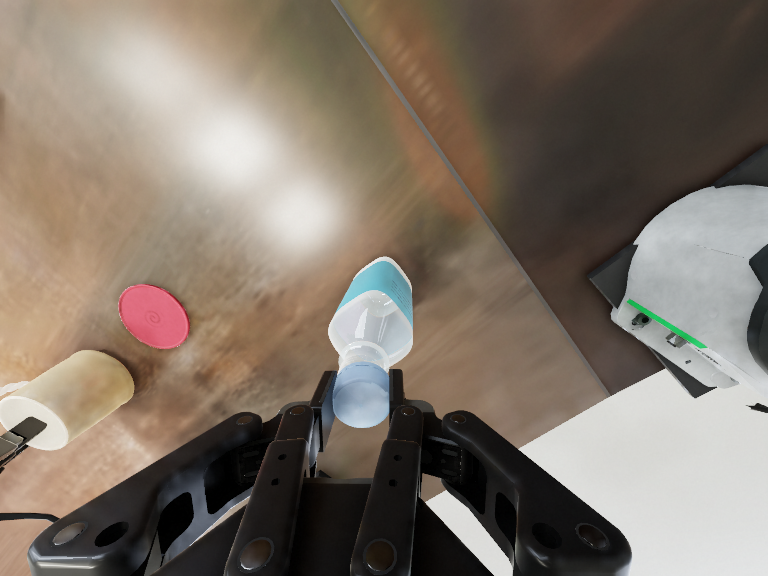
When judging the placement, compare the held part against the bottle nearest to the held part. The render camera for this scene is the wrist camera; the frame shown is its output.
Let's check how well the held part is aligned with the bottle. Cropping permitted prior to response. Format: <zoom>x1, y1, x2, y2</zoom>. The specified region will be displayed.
<zoom>320, 310, 430, 420</zoom>
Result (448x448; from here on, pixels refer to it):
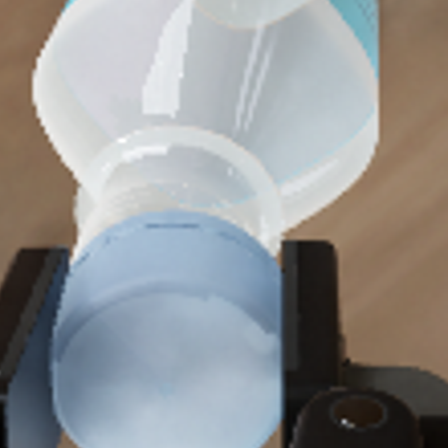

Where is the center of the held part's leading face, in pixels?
(176, 307)

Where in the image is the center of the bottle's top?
(162, 287)

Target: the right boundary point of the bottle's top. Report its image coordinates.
(255, 308)

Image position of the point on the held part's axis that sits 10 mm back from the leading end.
(171, 356)

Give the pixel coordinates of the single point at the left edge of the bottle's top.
(69, 266)

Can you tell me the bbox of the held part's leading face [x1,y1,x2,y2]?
[62, 207, 290, 401]

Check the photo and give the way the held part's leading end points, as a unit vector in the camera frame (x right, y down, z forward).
[0.00, -0.31, 0.95]

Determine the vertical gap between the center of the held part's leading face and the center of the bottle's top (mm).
7 mm

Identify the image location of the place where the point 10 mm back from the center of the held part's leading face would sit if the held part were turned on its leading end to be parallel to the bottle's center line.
(165, 360)

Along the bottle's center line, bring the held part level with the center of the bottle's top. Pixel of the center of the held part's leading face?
(184, 271)

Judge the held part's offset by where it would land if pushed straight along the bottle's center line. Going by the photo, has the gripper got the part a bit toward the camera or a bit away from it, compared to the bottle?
A bit toward the camera, 3 mm.

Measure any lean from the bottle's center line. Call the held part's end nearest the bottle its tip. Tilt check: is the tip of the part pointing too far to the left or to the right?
left

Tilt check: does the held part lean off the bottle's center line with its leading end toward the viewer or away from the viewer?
Away

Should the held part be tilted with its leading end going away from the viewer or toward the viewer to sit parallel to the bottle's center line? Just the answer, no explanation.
Toward

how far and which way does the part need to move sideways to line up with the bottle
3 mm left

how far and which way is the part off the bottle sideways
3 mm right
